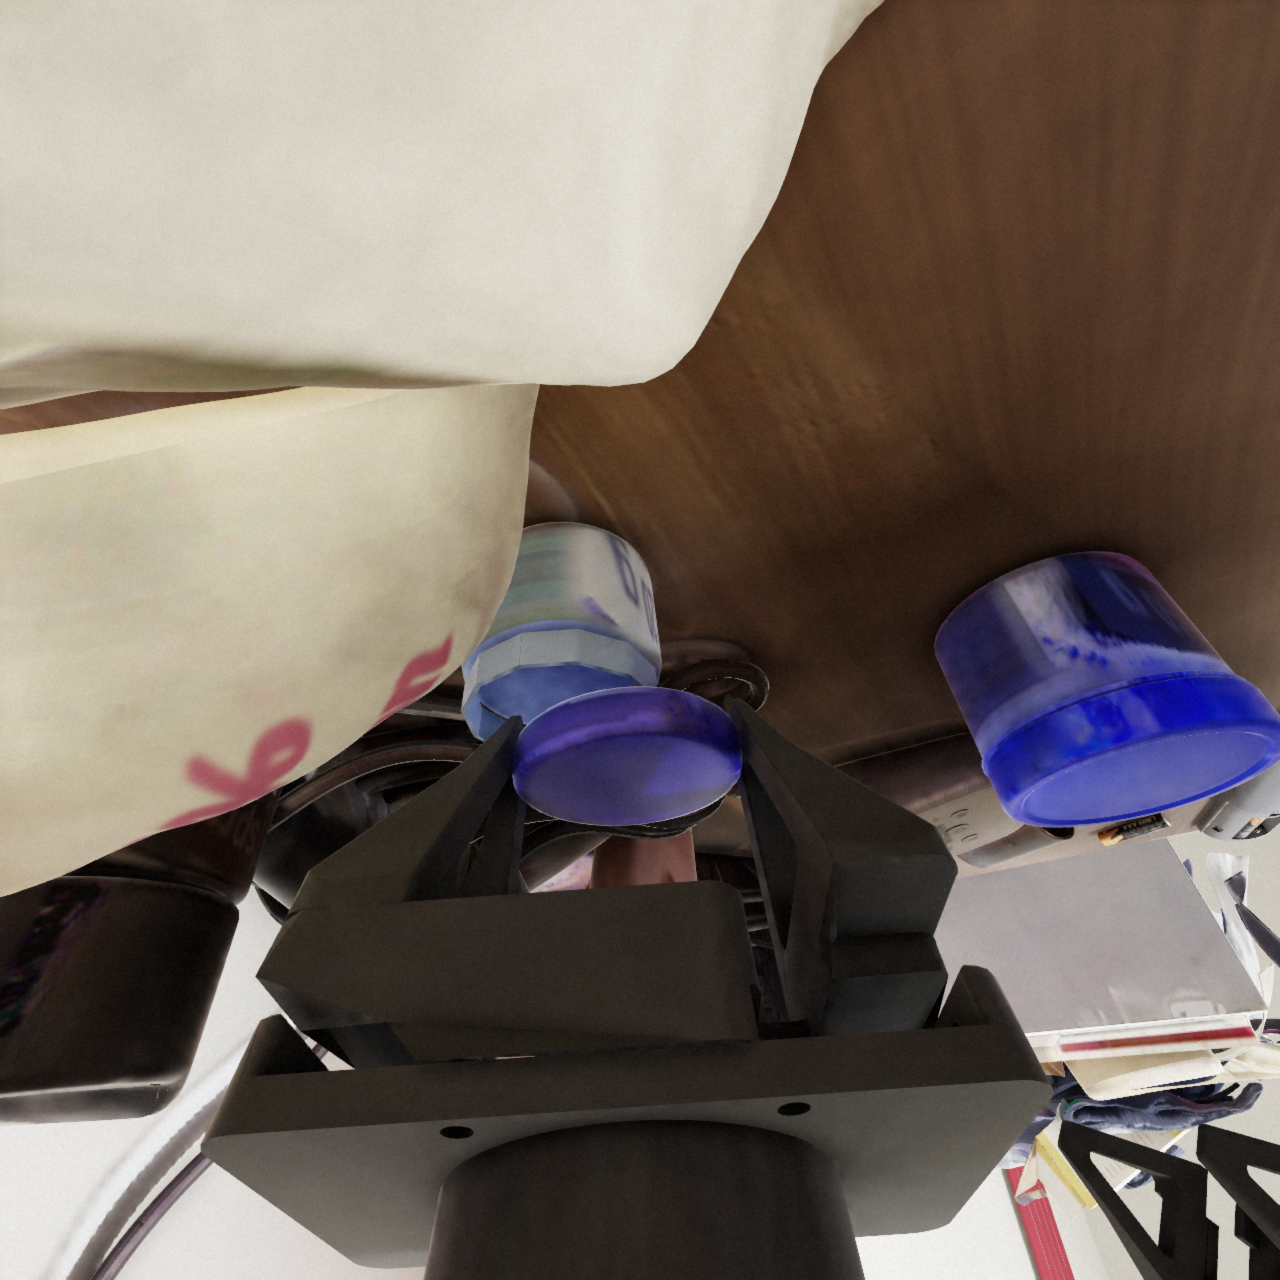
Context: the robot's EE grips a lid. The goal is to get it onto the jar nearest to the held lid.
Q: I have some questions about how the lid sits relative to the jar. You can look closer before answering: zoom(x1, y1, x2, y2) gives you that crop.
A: zoom(250, 440, 870, 1060)
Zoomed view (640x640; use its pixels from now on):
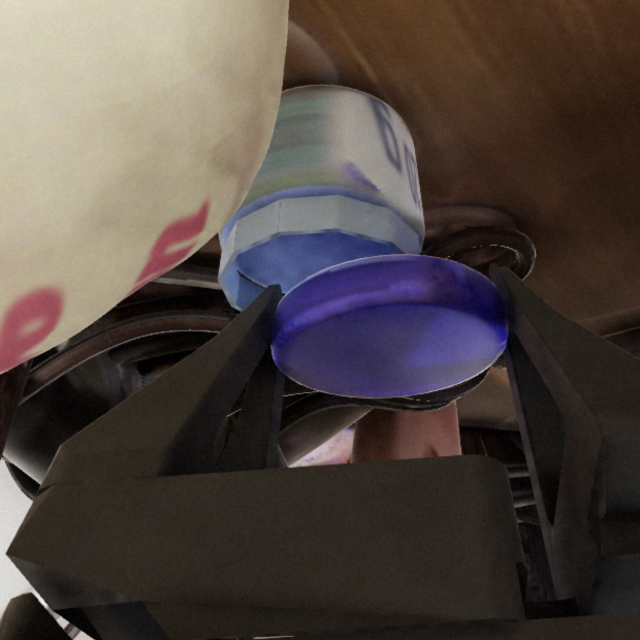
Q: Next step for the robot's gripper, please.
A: Move the lid 17.8 mm left and 2.7 mm toward the camera. Then slide it straight on.
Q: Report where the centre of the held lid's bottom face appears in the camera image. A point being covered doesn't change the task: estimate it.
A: [390, 311]
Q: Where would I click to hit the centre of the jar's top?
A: [322, 287]
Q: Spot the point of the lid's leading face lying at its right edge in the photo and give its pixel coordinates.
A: [498, 307]
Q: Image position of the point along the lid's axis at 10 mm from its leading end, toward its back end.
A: [392, 346]
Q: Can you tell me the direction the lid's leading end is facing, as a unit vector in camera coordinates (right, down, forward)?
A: [-0.06, -0.78, 0.62]
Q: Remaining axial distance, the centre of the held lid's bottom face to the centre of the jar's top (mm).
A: 6.1 mm
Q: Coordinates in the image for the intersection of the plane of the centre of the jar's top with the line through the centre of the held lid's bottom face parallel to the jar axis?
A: [389, 290]
